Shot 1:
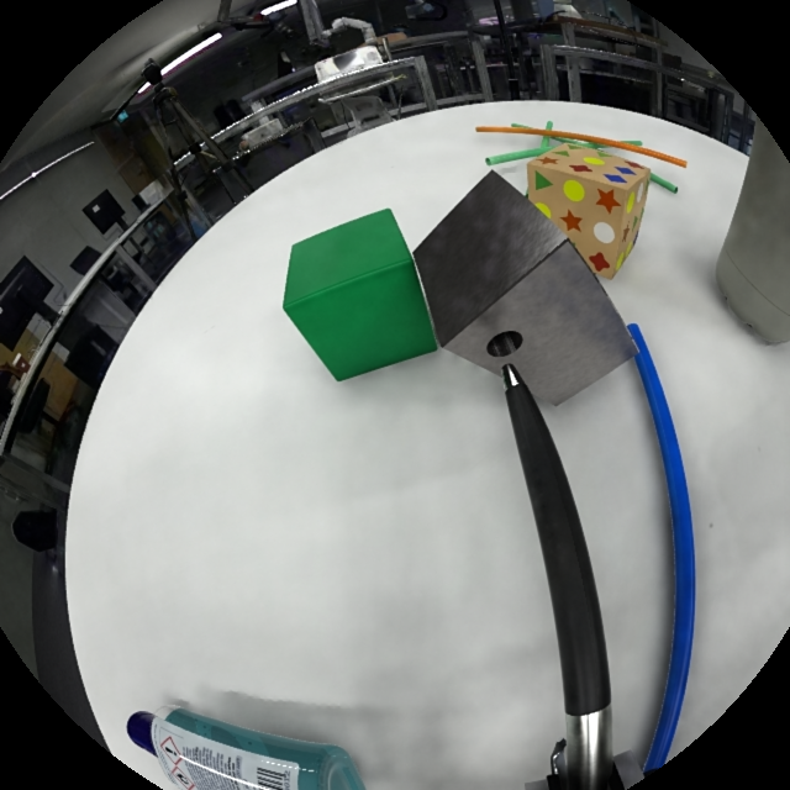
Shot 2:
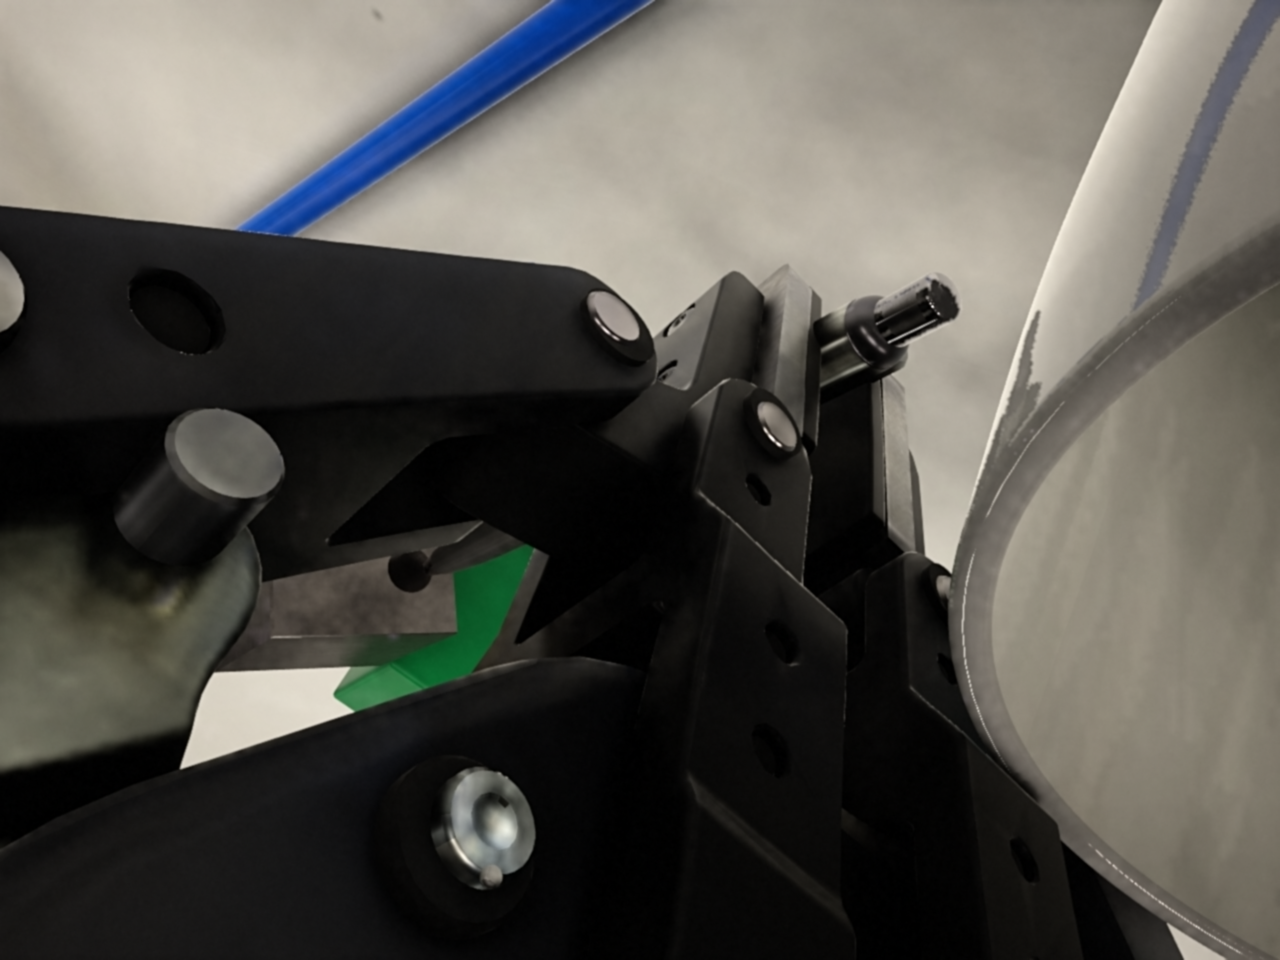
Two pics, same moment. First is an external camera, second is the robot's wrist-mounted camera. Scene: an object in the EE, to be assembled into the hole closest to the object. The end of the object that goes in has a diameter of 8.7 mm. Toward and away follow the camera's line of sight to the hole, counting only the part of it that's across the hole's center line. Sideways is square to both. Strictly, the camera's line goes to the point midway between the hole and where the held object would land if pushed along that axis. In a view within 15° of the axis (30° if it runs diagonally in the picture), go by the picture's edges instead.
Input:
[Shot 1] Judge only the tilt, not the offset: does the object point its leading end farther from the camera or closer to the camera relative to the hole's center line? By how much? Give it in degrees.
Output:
1 deg farther
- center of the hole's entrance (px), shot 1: x=505, y=344
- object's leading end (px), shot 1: x=507, y=366
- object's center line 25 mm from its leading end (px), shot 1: x=541, y=463
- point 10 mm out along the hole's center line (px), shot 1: x=518, y=376
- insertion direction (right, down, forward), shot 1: [-0.12, -0.83, 0.55]
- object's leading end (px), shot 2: x=429, y=568
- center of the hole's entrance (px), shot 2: x=410, y=569
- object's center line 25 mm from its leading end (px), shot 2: x=483, y=539
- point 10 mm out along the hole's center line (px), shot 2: x=429, y=558
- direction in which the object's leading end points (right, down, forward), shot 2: [-0.56, 0.28, 0.78]
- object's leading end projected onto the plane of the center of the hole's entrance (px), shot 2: x=416, y=575
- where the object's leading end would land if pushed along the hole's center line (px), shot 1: x=498, y=345

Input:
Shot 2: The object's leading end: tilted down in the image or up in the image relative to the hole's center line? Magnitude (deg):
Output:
1 deg up

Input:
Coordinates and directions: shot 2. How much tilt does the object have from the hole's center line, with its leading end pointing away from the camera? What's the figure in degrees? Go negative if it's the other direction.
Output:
1
